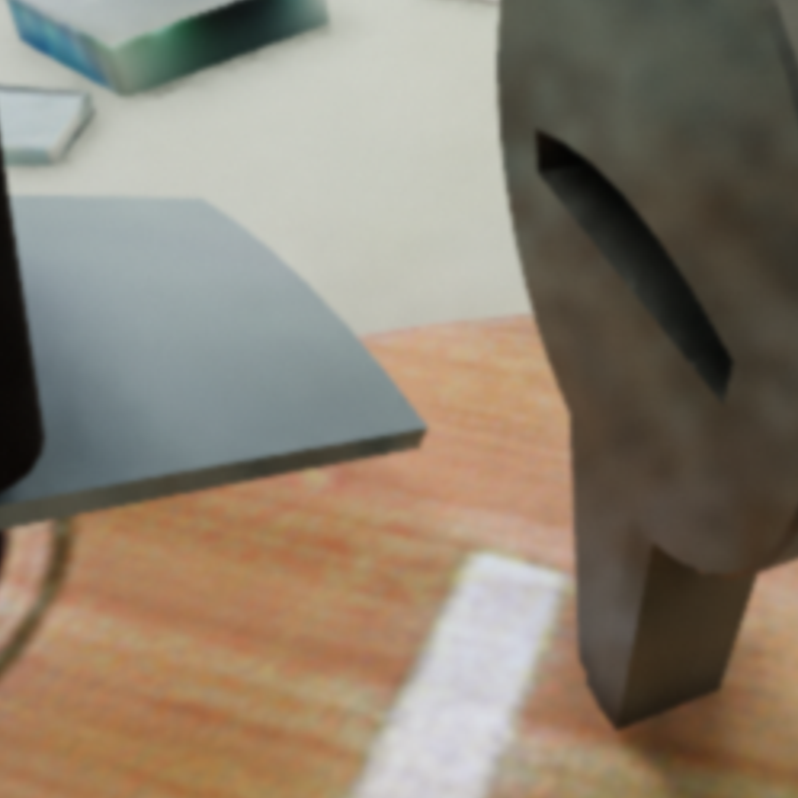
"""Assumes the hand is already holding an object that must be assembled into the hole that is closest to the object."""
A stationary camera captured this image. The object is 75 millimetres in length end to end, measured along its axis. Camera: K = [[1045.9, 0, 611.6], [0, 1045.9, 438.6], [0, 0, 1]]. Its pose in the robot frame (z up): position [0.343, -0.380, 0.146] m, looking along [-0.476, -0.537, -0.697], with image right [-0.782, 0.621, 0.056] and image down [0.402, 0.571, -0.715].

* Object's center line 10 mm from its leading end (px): (175, 312)
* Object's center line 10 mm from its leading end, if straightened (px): (166, 331)
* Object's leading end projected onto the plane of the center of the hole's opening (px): (617, 235)
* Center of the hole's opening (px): (620, 235)
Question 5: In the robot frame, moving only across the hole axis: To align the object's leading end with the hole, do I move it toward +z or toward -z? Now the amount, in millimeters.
0.4 mm +z
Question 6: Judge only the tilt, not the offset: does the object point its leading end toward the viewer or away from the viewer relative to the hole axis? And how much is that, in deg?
25 degrees away
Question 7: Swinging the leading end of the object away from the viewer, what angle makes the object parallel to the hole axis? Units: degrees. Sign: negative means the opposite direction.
-25
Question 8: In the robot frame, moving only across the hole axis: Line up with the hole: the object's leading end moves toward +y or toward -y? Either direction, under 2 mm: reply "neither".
neither
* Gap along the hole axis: 26.9 mm
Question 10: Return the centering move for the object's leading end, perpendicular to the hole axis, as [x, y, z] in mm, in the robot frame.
[0.1, 0.5, 0.4]
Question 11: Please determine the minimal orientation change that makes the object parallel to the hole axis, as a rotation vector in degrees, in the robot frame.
[5, 19, -16]
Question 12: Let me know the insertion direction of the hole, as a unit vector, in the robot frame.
[-0.97, 0.23, 0.00]
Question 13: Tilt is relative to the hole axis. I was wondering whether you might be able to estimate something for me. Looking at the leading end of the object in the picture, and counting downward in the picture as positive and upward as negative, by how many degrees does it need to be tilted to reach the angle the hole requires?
-7°
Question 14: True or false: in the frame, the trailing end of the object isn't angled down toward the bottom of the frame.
True
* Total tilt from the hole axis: 25 degrees
